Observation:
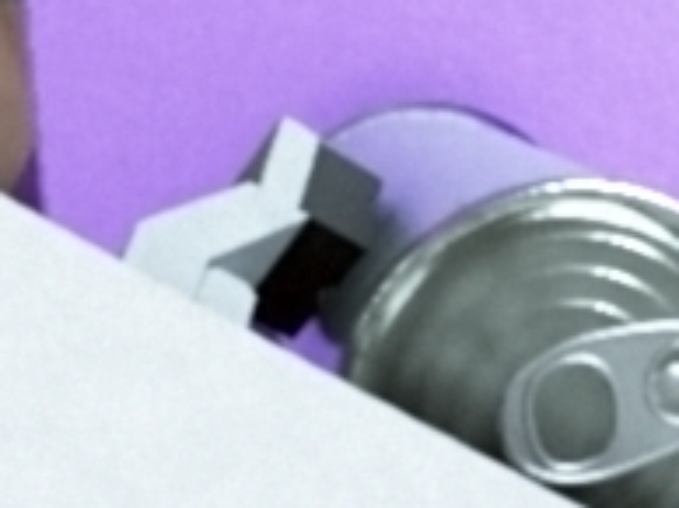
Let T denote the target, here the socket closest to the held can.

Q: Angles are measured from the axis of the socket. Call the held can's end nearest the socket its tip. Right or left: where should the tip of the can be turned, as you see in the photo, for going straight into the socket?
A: right

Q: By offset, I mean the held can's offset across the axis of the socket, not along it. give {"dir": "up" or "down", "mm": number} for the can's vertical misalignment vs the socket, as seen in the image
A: {"dir": "up", "mm": 1.0}

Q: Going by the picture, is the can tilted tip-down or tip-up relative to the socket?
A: tip-up

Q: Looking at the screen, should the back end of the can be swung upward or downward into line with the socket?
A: upward

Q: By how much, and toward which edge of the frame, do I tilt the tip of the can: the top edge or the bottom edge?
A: 13° toward the bottom edge

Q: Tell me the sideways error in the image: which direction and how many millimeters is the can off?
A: Left, 2.4 mm

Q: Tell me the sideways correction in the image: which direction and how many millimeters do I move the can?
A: Right, 2.4 mm
